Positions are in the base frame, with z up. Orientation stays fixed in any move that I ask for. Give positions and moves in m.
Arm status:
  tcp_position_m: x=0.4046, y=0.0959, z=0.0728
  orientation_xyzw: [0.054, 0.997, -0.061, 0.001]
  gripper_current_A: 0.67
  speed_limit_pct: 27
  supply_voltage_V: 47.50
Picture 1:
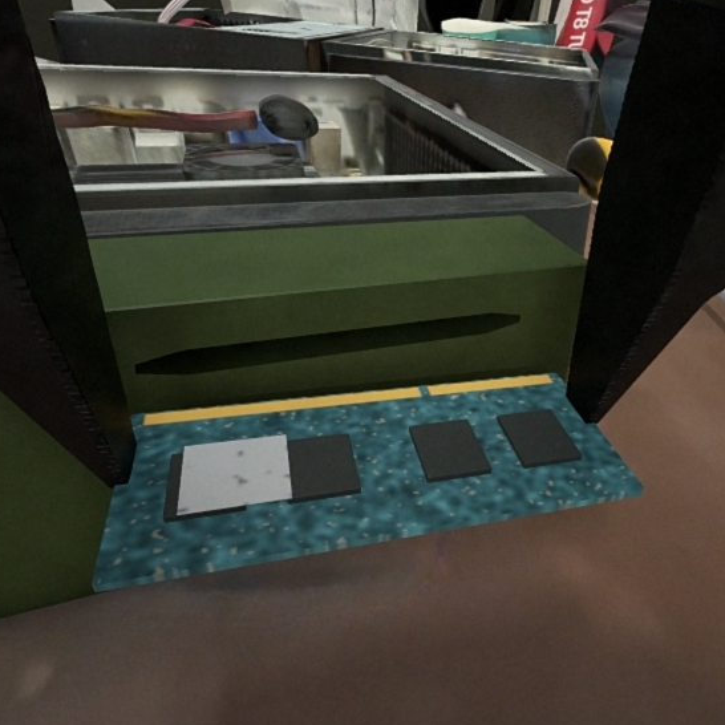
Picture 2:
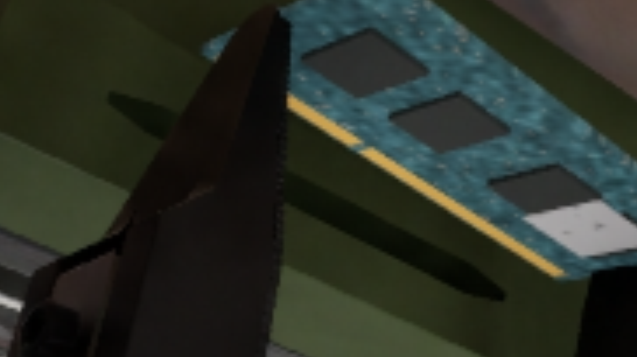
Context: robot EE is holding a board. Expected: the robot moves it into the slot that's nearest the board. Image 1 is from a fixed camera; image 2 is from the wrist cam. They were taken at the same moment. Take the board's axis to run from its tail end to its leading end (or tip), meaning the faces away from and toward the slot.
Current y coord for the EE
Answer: 0.0959 m
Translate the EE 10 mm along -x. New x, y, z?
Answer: x=0.3946, y=0.0959, z=0.0728
